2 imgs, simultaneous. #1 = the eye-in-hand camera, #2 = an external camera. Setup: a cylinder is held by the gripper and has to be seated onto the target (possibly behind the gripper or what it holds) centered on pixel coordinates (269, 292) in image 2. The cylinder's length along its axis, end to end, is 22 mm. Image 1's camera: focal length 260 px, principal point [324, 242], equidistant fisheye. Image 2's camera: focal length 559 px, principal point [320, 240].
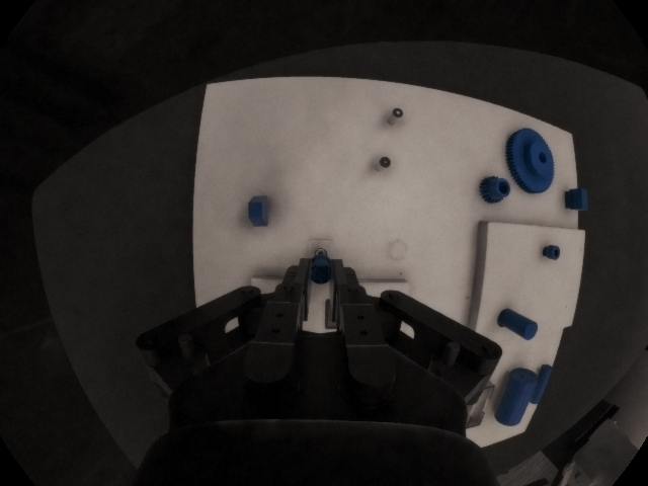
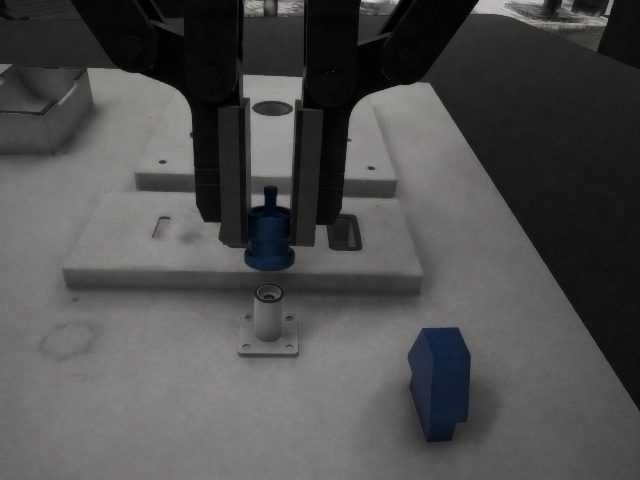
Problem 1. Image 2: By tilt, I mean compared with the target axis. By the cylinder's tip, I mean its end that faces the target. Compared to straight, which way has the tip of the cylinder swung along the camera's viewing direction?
Toward the camera
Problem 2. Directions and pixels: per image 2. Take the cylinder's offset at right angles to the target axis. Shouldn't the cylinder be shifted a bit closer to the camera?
Yes
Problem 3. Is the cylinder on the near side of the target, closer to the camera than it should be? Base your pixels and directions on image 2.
No
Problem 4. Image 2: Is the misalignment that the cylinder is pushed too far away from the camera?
Yes
